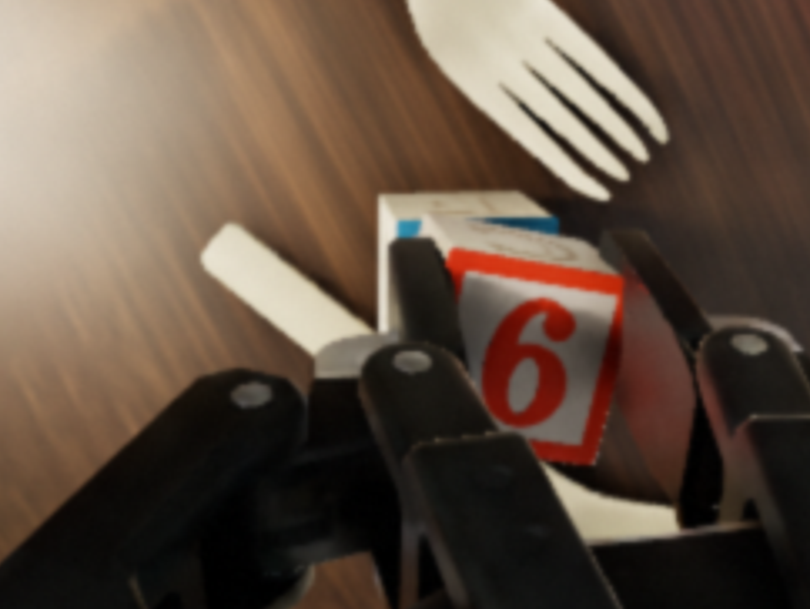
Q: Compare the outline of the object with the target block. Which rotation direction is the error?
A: Clockwise
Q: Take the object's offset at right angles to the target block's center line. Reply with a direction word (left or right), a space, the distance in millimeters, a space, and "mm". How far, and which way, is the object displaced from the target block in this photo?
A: right 1.5 mm
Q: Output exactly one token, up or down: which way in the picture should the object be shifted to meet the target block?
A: up
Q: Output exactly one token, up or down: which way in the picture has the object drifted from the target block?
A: down
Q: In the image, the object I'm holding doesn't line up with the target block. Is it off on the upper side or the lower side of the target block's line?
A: lower
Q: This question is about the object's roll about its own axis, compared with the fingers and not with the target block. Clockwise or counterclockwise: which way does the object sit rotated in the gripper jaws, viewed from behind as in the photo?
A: Clockwise
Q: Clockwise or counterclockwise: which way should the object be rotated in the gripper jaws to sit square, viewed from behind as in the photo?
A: Counterclockwise
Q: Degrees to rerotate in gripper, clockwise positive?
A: -12°
